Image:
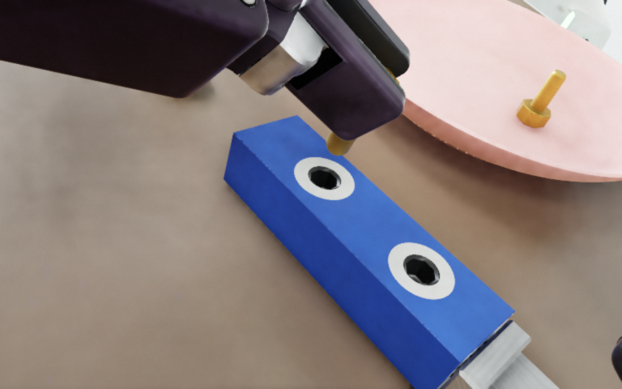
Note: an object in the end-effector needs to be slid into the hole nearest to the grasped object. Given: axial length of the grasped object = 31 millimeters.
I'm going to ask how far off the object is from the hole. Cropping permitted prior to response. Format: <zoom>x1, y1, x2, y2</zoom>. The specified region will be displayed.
<zoom>270, 120, 370, 220</zoom>
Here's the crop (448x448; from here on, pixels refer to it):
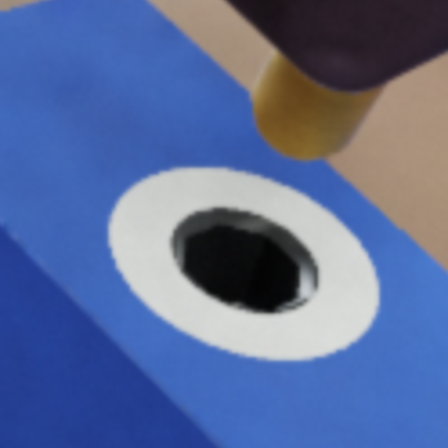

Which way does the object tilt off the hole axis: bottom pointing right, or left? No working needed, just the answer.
left

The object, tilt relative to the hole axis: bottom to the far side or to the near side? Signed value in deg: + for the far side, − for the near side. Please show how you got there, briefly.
If it were straight, the object would be seen about 55° from end-on
It's seen about 45° from end-on
Its upper end leans 55 - 45 = 10° to the near side, so its bottom points to the far side
Answer: 10
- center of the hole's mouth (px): (246, 259)
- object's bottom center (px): (293, 127)
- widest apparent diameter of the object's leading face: 105 px
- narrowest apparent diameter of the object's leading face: 74 px
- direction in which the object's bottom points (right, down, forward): [-0.33, 0.54, 0.77]

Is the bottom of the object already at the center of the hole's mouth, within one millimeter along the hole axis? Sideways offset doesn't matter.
no
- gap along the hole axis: 12.4 mm
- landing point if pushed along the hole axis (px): (244, 256)
